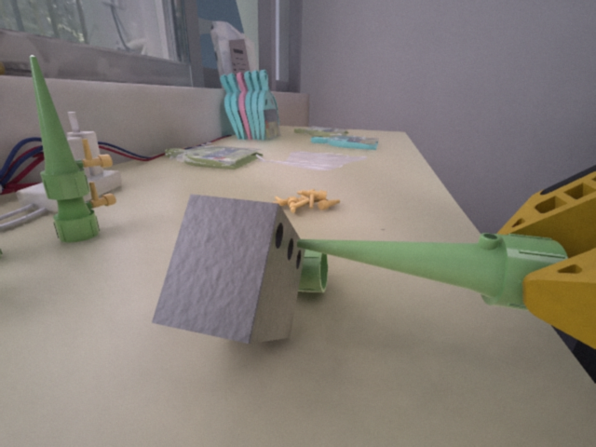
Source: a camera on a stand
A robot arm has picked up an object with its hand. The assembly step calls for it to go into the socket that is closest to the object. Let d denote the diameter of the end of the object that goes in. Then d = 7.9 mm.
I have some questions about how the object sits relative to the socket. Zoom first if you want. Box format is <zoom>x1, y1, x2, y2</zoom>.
<zoom>250, 170, 350, 270</zoom>
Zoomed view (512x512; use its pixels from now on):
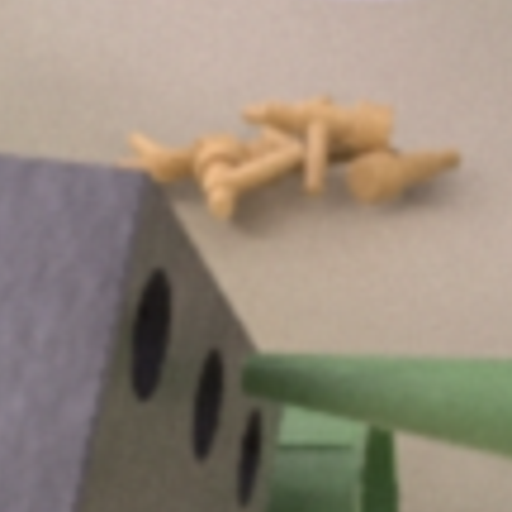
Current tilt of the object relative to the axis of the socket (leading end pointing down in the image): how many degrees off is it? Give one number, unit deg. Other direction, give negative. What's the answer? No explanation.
0
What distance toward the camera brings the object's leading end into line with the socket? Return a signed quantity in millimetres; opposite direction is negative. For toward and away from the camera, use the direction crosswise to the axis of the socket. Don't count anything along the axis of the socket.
3.2
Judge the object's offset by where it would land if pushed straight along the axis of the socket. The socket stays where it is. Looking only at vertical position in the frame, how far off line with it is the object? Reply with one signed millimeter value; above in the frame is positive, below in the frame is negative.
+3.3 mm
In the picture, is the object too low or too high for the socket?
It's too high in the picture.
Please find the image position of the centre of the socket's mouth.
[208, 404]
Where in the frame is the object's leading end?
[235, 371]
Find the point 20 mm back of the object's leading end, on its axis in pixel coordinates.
[450, 401]
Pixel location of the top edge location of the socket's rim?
[216, 347]
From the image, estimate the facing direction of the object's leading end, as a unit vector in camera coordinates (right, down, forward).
[-0.97, -0.12, 0.22]
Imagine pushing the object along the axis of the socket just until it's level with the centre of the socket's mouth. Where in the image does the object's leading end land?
[220, 369]
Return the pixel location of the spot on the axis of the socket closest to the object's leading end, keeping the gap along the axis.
[223, 406]
